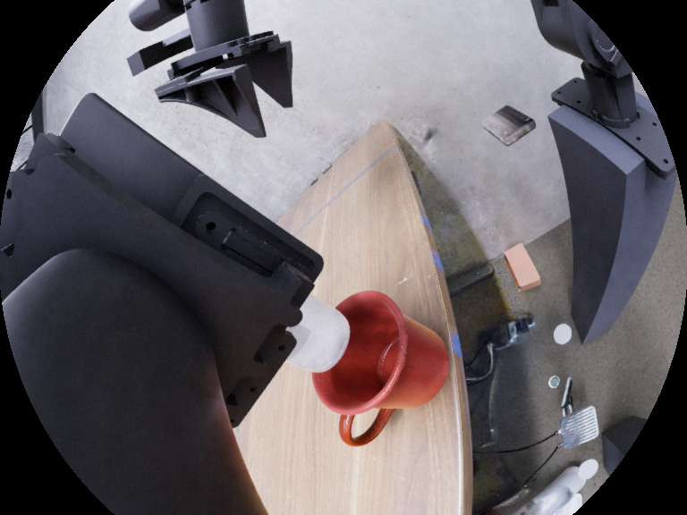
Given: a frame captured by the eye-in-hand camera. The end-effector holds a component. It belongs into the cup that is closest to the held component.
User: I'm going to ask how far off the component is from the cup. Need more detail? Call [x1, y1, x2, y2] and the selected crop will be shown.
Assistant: [280, 250, 500, 470]
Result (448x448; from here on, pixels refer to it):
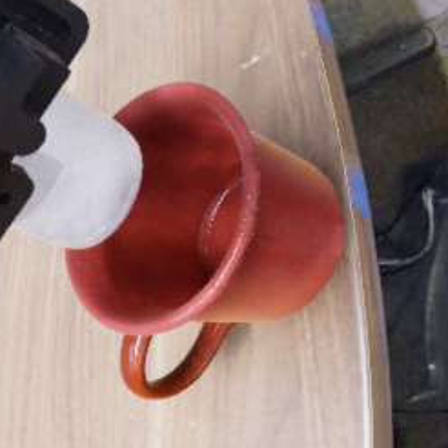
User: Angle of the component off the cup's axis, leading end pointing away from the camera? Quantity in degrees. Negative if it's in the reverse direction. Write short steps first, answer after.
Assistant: If it were straight, the component would be seen about 53° from end-on
It's seen about 59° from end-on
Its back end leans 59 - 53 = 6° away from the camera, so its leading end points toward the camera
So: -6
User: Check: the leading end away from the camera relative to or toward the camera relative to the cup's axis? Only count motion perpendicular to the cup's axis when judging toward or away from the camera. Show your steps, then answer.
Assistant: Leading end at [106, 193], cup at [141, 202]
Gap along the axis ≈ 7.0 mm
Pushed straight in, it lands at [120, 198]
Its miss has a component of 20.8 px away from the camera
Scale that way ≈ 1.77 px/mm
Offset = 20.8 / 1.77 = 11.8 mm
So: away
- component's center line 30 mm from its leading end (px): [36, 158]
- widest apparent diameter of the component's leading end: 113 px
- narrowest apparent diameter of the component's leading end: 59 px
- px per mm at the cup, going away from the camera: 1.9
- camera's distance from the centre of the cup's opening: 17.3 cm
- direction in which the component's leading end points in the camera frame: [0.75, 0.55, 0.37]
